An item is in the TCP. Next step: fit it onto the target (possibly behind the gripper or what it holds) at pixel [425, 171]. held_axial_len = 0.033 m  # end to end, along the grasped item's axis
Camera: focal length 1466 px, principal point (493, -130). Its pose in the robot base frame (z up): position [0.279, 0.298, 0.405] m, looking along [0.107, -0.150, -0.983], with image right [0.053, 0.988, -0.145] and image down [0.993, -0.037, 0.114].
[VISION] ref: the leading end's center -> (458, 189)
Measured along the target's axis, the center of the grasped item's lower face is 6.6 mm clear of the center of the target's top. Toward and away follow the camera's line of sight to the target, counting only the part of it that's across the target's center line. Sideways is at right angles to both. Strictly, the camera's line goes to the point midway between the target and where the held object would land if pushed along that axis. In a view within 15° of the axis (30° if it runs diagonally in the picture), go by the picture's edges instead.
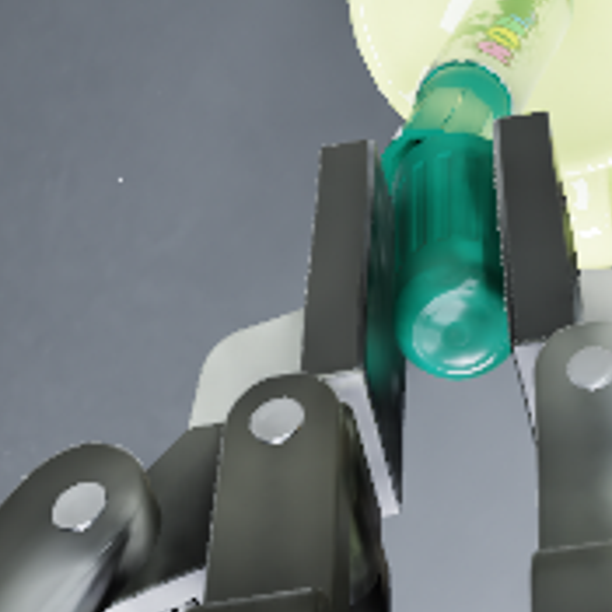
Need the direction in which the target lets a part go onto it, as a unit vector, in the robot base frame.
[0.00, 0.00, -1.00]
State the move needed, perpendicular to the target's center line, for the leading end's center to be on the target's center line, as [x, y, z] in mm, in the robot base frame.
[-0.4, -5.6, 0.0]
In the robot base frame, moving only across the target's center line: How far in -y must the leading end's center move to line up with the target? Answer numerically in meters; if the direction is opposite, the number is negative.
0.0056
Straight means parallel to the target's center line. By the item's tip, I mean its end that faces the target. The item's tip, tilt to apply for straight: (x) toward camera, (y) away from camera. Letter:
y
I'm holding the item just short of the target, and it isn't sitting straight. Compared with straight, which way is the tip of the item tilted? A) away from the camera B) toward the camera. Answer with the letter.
B
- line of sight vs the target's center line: 21 degrees
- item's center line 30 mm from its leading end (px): (458, 317)
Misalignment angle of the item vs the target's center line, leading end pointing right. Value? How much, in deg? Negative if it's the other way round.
-13
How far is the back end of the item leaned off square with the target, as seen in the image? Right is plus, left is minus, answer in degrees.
13°
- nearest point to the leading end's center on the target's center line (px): (416, 186)
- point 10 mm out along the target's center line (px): (411, 195)
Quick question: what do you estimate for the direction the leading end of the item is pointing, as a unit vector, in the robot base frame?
[-0.17, -0.16, -0.97]
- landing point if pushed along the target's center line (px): (466, 173)
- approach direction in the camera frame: [0.14, -0.11, 0.98]
